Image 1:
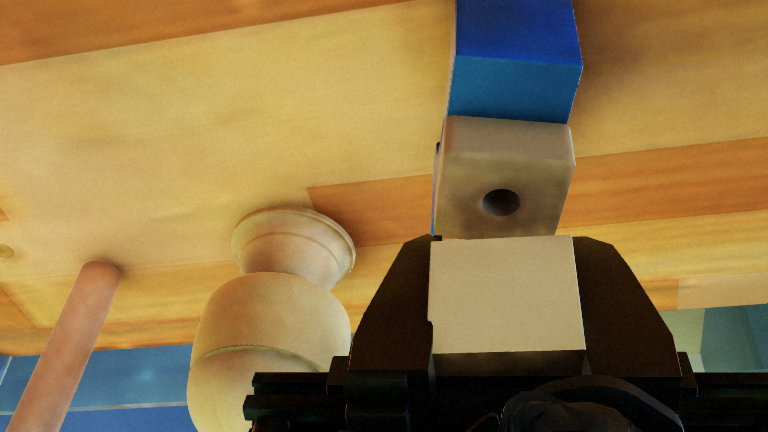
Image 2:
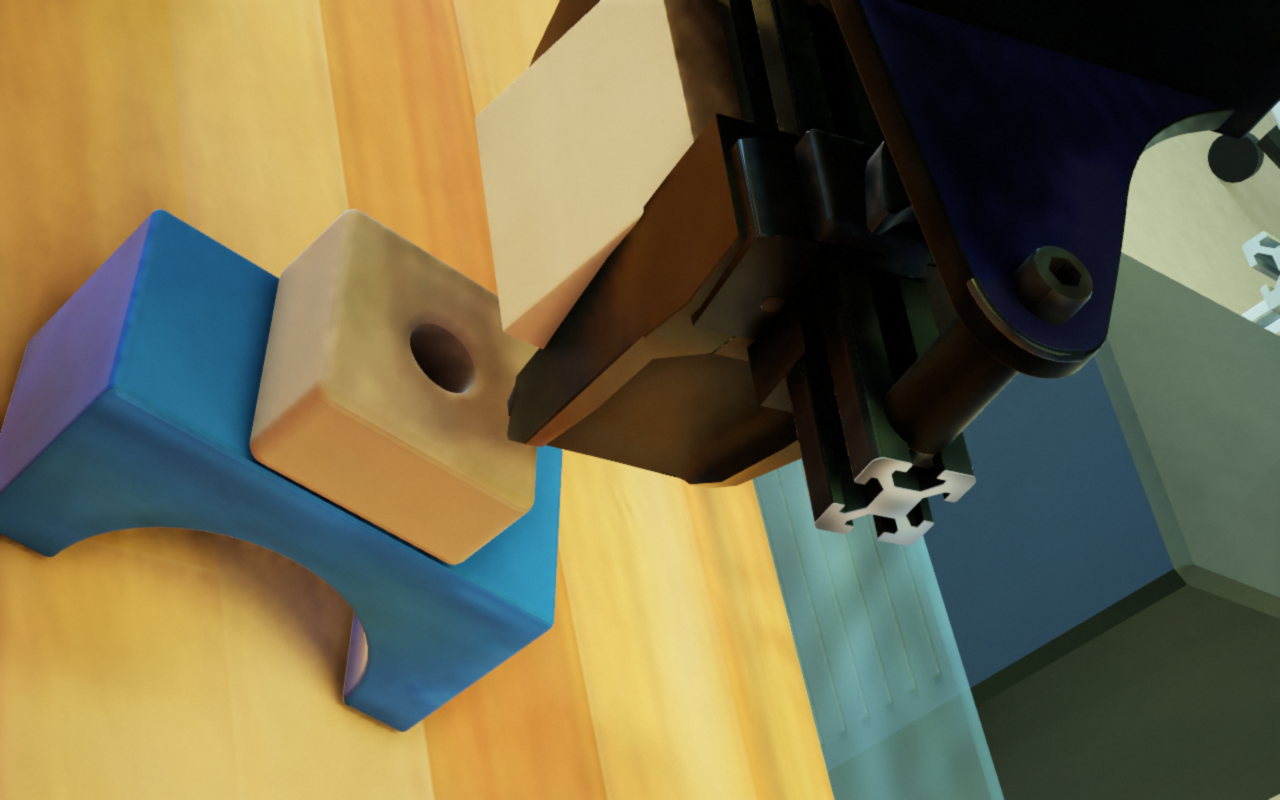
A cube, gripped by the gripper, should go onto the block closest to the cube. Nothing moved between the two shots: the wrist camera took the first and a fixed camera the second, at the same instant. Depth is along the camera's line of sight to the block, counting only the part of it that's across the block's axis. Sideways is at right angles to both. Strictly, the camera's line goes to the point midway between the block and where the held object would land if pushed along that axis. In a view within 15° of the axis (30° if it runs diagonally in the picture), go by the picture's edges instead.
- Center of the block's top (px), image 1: (501, 203)
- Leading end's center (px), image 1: (503, 280)
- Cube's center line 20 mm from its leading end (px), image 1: (506, 356)
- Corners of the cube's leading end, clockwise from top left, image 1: (430, 241), (571, 233), (570, 316), (444, 320)
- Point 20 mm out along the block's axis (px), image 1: (503, 267)
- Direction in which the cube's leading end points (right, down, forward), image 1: [0.07, -0.72, 0.69]
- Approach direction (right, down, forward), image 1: [0.07, -0.72, 0.69]
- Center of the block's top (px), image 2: (442, 353)
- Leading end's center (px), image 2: (590, 269)
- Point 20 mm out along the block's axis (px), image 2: (558, 254)
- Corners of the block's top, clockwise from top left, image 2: (349, 197), (548, 322), (538, 514), (319, 390)
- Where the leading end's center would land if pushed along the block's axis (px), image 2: (473, 368)
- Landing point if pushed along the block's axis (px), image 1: (500, 215)
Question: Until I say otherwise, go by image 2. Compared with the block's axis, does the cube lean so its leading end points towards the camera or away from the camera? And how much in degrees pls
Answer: 0°
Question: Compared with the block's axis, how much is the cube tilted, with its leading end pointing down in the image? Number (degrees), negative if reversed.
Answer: 0
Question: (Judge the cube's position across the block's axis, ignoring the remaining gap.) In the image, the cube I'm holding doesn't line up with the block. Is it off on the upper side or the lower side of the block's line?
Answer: lower
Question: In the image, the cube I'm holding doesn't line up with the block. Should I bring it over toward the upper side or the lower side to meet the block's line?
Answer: upper
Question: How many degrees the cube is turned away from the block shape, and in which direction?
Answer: 11° counterclockwise
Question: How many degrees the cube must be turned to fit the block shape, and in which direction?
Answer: 11° clockwise
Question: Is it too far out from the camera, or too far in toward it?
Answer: Too far out from the camera, 3 mm.
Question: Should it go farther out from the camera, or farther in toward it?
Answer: Farther in toward the camera, 3 mm.
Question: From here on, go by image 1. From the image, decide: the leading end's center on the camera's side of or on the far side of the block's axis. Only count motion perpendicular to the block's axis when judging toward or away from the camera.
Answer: Far side
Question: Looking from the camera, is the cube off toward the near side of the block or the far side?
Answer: Far side
